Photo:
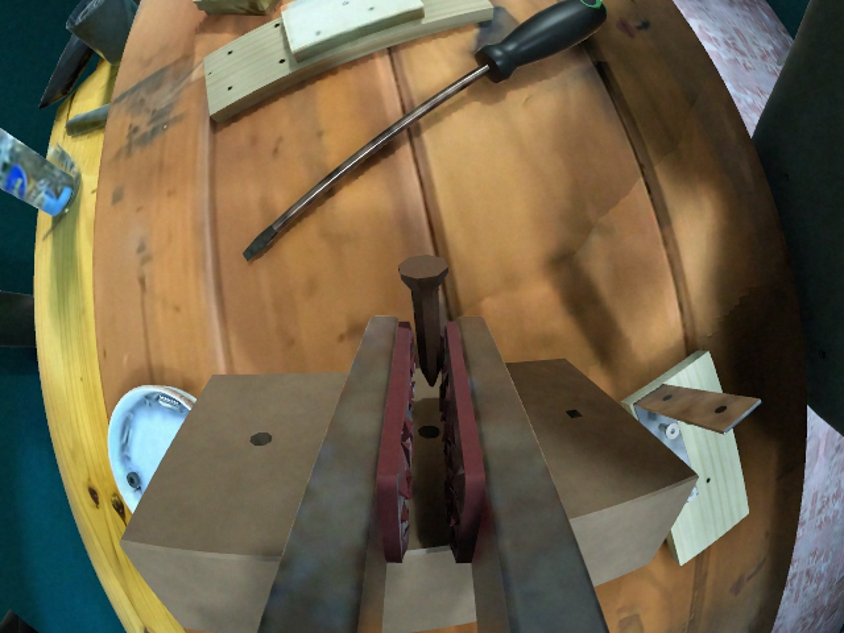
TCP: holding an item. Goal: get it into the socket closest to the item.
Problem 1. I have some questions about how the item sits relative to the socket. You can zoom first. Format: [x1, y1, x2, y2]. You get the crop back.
[290, 210, 570, 490]
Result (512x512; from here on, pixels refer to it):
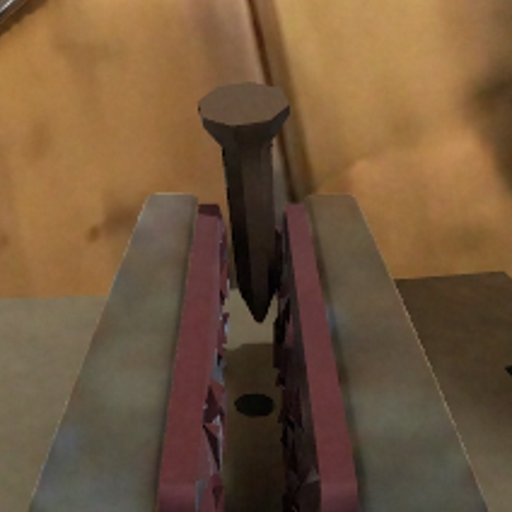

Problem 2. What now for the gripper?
Swing the item's back end 5 degrees right and 17 degrees away from the camera, pivoting on its leading end. Then slide it straight in.
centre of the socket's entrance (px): (255, 405)
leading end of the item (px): (259, 320)
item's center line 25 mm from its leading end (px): (244, 128)
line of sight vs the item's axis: 44 degrees
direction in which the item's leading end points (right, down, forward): [0.07, 0.81, 0.58]
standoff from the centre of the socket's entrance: 11.8 mm
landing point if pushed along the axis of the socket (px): (255, 405)
